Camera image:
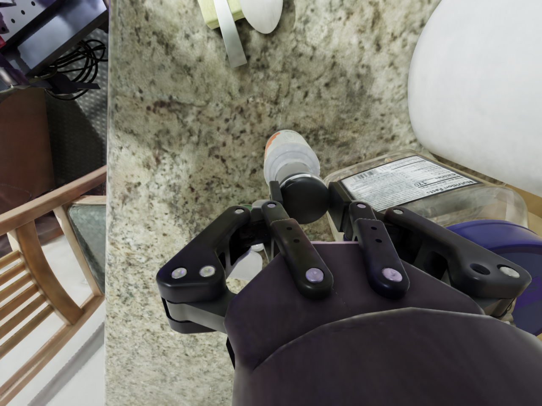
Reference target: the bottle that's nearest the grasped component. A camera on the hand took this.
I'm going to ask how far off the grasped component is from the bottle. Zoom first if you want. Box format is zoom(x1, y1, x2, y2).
zoom(250, 140, 350, 240)
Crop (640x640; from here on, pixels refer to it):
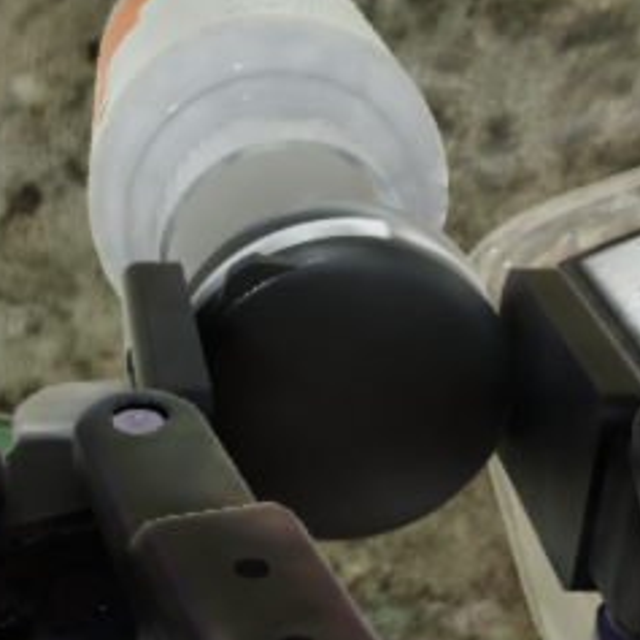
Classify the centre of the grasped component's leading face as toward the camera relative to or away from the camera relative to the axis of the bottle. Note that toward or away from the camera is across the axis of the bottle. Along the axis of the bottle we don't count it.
away
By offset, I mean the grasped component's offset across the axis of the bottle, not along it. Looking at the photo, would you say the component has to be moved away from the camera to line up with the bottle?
No
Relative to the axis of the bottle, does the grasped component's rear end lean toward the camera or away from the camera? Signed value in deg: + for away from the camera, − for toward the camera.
5
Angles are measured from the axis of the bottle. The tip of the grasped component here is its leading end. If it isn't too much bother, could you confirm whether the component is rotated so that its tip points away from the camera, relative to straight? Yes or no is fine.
No
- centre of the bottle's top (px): x=284, y=264
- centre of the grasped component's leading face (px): x=327, y=348
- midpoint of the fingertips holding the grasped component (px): x=330, y=342
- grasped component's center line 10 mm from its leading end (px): x=338, y=390
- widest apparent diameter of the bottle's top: 257 px
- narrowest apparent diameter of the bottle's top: 235 px
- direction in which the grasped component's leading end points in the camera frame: [-0.01, -0.52, 0.85]
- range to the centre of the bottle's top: 17.6 cm
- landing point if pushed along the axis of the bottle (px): x=322, y=332
